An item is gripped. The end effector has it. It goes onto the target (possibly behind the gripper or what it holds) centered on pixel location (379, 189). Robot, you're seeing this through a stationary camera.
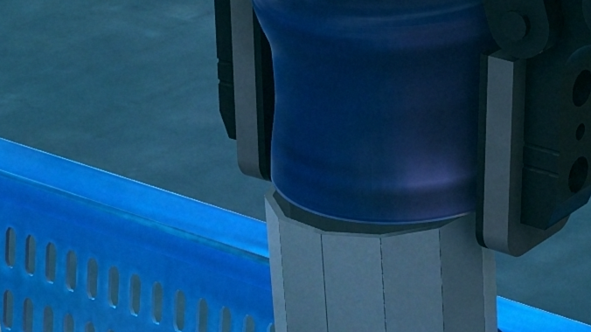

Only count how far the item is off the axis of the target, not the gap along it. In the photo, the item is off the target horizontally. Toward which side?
The right side

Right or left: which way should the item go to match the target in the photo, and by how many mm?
Left, 4.1 mm

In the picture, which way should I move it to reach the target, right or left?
left

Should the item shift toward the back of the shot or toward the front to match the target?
Toward the front

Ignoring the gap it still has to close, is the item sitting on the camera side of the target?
No

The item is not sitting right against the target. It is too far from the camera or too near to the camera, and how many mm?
Too far from the camera, by 4.2 mm.
